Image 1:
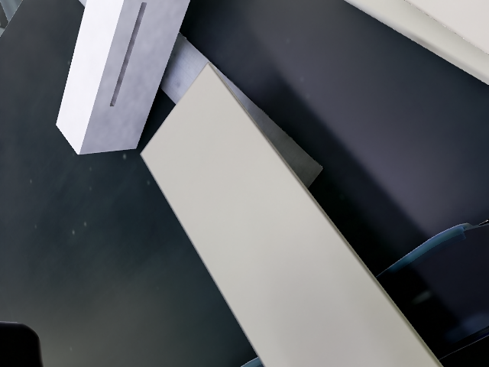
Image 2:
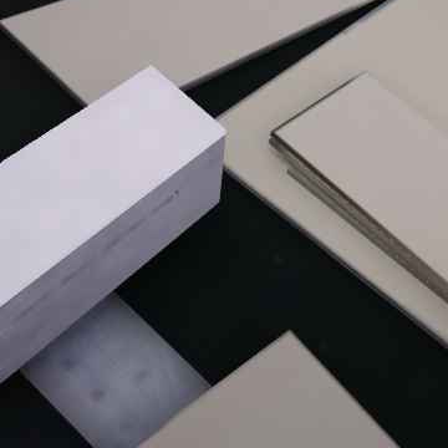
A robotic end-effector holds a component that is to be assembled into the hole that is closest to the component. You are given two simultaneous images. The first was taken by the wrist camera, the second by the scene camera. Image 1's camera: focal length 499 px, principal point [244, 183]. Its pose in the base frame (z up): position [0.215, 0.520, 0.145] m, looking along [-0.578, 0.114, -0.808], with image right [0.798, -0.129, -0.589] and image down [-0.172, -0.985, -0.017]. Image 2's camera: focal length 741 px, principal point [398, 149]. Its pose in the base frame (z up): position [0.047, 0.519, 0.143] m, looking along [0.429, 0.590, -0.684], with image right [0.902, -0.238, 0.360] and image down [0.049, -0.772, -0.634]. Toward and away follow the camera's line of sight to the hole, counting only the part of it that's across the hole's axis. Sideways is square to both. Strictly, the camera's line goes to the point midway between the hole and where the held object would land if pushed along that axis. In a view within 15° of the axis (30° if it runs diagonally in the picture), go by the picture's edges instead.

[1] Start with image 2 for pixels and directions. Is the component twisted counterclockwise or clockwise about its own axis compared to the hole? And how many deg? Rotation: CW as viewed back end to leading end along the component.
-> clockwise, 13 degrees

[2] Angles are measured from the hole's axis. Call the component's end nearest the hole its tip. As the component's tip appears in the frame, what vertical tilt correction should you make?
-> Tip tilted down

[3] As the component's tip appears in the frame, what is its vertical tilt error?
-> Tip tilted up

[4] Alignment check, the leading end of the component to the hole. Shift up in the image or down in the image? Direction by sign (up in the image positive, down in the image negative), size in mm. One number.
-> 3.1

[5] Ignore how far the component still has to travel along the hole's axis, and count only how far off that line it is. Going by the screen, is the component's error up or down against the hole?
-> The error is down on the screen.

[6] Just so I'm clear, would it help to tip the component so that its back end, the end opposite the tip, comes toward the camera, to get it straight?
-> No
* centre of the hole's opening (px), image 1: [127, 57]
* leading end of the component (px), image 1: [173, 110]
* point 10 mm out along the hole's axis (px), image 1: [138, 70]
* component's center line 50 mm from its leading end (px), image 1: [233, 200]
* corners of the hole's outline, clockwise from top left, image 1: [141, 2], [147, 2], [114, 106], [109, 106]
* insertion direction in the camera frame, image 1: [-0.61, -0.65, 0.46]
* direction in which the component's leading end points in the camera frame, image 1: [-0.51, -0.73, 0.46]
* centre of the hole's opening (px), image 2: [81, 268]
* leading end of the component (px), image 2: [195, 401]
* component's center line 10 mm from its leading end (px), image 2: [227, 438]
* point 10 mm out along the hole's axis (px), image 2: [114, 300]
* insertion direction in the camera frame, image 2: [-0.76, -0.63, 0.18]
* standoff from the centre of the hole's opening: 36.3 mm
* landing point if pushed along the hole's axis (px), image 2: [71, 281]
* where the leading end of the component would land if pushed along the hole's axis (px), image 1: [129, 63]
